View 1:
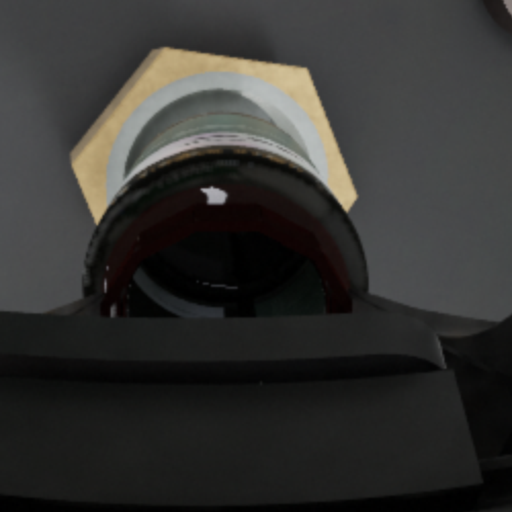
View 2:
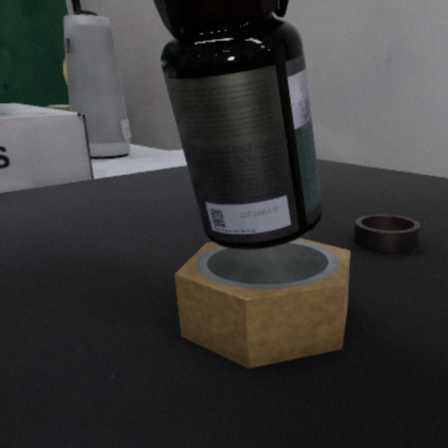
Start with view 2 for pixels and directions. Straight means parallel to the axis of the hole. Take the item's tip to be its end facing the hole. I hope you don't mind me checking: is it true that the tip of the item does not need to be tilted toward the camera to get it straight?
No
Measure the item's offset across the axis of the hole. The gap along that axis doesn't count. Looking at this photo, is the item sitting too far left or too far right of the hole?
It's sitting too far left.
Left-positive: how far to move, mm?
-1.4 mm
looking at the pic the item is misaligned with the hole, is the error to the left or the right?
to the left
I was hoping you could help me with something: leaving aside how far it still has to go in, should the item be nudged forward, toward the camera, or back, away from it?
back
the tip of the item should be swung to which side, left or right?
left
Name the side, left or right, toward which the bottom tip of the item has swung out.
right
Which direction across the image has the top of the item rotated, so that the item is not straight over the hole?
Left
